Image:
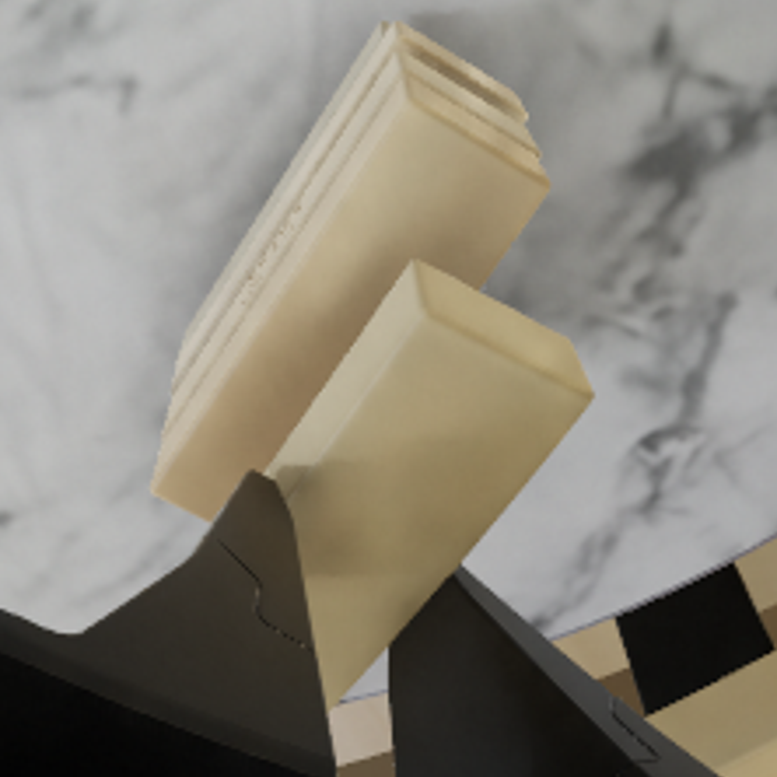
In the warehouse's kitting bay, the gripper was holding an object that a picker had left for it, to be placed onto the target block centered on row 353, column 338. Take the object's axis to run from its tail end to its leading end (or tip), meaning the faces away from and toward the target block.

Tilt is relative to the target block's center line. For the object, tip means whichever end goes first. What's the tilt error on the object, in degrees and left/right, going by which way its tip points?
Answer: 1.8° left
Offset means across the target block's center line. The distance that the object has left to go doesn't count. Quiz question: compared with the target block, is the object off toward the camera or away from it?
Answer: Away from it
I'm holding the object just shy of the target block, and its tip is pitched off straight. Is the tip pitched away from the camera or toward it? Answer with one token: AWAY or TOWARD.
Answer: TOWARD
